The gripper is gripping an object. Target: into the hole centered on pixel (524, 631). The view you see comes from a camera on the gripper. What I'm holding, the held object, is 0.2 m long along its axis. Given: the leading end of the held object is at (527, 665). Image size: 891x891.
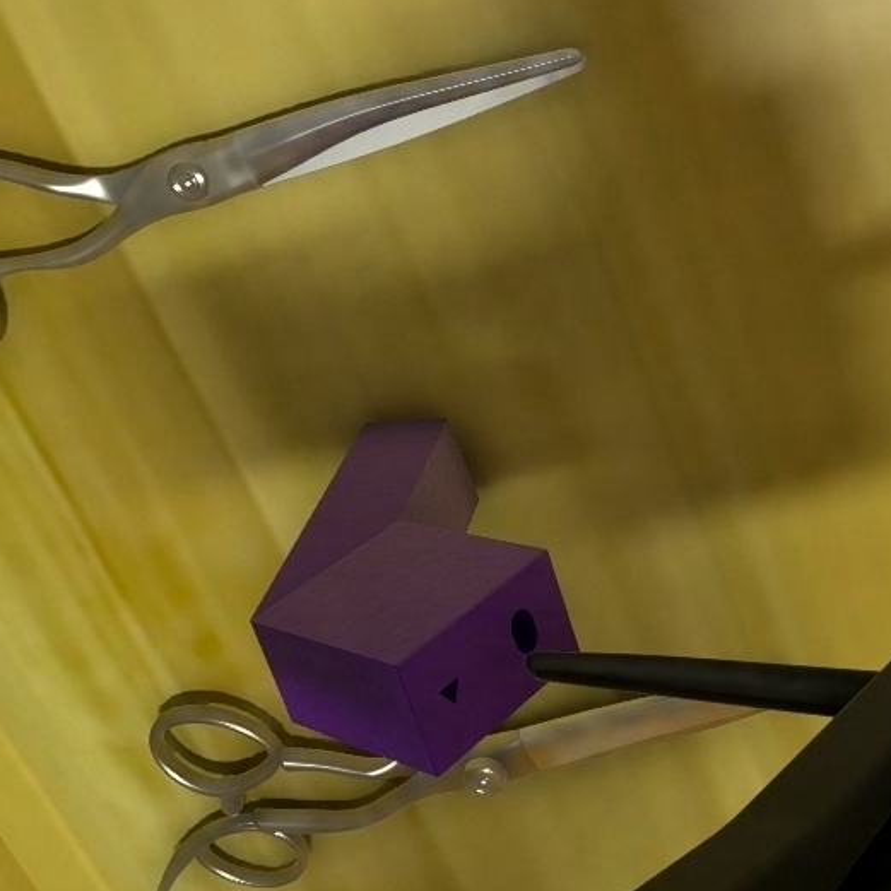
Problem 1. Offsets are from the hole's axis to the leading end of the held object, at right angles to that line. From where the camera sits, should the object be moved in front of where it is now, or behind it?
behind

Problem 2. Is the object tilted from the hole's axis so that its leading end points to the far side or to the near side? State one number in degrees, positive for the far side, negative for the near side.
-8

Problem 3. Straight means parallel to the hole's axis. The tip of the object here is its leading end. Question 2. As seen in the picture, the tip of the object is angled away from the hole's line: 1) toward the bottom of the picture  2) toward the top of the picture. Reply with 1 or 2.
1

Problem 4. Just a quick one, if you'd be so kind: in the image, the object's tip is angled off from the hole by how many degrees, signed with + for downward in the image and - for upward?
+8°
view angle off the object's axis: 54°
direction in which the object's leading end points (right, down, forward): [-0.86, 0.05, 0.51]
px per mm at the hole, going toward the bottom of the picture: 6.7
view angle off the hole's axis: 45°
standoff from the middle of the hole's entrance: 19.7 mm
